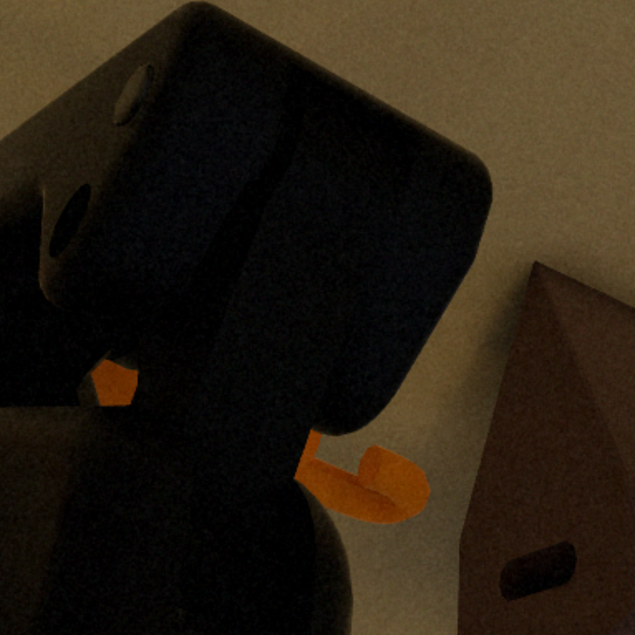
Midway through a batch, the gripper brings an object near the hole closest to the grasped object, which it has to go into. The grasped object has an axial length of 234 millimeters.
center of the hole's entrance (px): (536, 571)
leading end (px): (416, 506)
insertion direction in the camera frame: [0.89, 0.37, 0.26]
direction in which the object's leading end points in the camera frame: [0.88, 0.39, 0.27]
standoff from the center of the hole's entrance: 27.1 mm
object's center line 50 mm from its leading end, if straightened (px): (148, 397)
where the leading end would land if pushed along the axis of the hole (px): (548, 559)
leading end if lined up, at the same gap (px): (405, 519)
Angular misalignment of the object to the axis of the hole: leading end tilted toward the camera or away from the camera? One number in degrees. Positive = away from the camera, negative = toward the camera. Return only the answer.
1
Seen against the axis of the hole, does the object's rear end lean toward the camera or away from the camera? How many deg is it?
toward, 1 degree
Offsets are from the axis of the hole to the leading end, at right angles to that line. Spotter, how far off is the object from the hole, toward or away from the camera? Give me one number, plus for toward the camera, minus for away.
+1.6 mm
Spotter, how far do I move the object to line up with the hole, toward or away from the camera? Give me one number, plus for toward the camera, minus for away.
-1.6 mm
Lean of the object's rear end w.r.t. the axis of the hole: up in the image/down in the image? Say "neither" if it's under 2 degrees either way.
neither
